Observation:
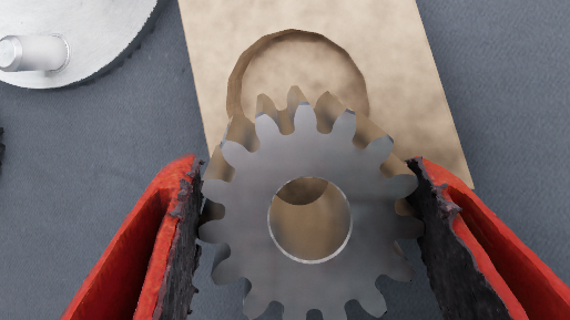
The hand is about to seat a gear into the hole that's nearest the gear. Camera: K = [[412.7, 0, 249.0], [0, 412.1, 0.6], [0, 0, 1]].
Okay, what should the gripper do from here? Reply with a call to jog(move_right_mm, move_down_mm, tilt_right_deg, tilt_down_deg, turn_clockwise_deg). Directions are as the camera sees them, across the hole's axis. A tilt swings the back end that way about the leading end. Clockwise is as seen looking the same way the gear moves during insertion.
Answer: jog(-5.5, -14.5, -17, -2, 0)
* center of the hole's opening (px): (293, 101)
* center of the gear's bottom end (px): (298, 173)
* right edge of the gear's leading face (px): (386, 173)
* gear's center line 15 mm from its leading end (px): (304, 197)
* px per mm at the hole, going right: 3.3
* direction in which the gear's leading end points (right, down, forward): [0.03, 0.08, 1.00]
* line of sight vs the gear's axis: 19°
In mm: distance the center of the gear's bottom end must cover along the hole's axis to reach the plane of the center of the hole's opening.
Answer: Can't tell exactly when looking along the axis: probably 9 to 23 mm. A side view would settle it.
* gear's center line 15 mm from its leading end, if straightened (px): (283, 193)
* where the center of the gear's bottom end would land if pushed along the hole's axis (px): (312, 153)
